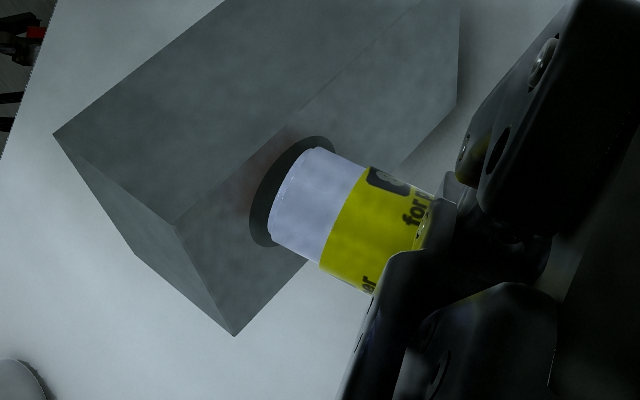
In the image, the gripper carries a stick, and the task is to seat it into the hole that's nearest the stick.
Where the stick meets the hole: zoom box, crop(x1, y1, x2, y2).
crop(150, 0, 430, 280)
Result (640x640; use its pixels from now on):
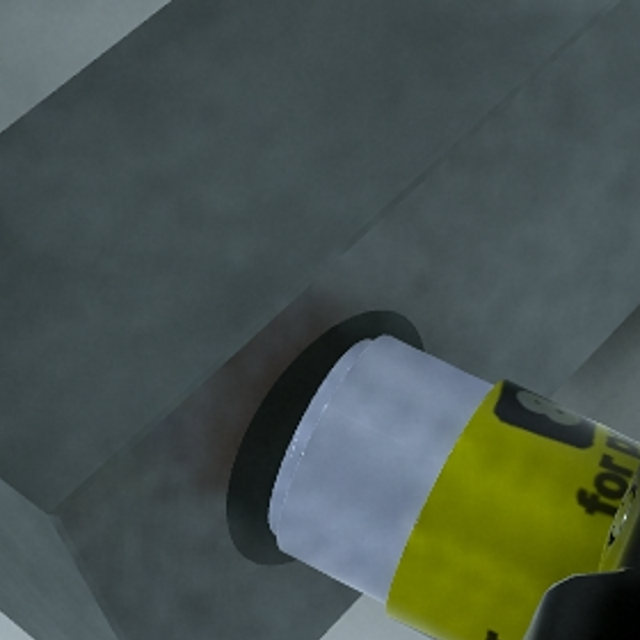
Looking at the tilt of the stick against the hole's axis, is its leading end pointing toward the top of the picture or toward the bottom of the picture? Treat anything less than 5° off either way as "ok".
Down
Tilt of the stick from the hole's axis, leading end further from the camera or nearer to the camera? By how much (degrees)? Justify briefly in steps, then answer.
If it were straight, the stick would be seen about 59° from end-on
It's seen about 77° from end-on
Its back end leans 77 - 59 = 18° further from the camera, so its leading end points nearer to the camera
So: 18° nearer
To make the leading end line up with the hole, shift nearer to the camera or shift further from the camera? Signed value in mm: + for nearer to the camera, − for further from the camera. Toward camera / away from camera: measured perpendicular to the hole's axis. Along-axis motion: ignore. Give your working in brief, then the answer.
Leading end at [319, 435], hole at [331, 440]
Gap along the axis ≈ 4.1 mm
Pushed straight in, it lands at [293, 418]
Its miss has a component of 43.5 px nearer to the camera
Scale that way ≈ 4.46 px/mm
Offset = 43.5 / 4.46 = 9.8 mm
So: -9.8
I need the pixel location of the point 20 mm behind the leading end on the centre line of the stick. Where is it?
[479, 514]
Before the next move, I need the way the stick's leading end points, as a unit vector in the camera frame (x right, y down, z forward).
[-0.88, -0.44, 0.17]
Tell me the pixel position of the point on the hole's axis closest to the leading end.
[356, 457]
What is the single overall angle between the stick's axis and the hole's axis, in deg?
19
